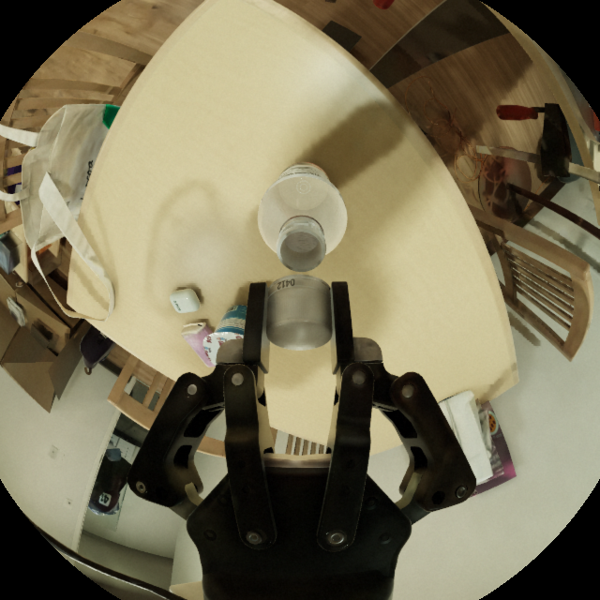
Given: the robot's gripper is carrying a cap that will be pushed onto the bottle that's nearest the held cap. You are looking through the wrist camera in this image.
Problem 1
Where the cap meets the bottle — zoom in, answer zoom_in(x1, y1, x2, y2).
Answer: zoom_in(200, 200, 370, 370)
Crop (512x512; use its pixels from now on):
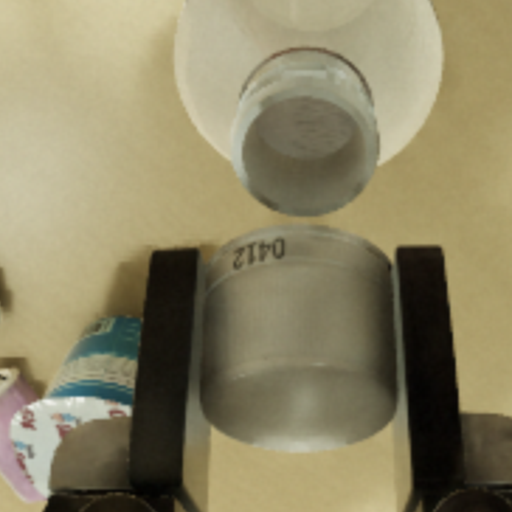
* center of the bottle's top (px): [304, 155]
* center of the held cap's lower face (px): [299, 286]
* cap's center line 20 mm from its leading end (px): [298, 395]
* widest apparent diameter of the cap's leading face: 197 px
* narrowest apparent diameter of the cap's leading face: 117 px
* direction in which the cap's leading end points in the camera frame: [0.00, -0.82, 0.57]
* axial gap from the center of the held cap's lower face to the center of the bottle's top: 18 mm
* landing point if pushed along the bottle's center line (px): [301, 231]
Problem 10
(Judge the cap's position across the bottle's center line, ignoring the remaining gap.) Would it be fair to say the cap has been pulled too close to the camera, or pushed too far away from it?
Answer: pushed
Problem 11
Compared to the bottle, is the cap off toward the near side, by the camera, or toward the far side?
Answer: Toward the far side, 16 mm.
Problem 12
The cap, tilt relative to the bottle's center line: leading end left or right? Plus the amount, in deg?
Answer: left, 1°
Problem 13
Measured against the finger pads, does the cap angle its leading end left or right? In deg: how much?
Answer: 0°
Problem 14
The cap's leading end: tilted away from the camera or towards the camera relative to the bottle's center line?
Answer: towards
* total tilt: 18°
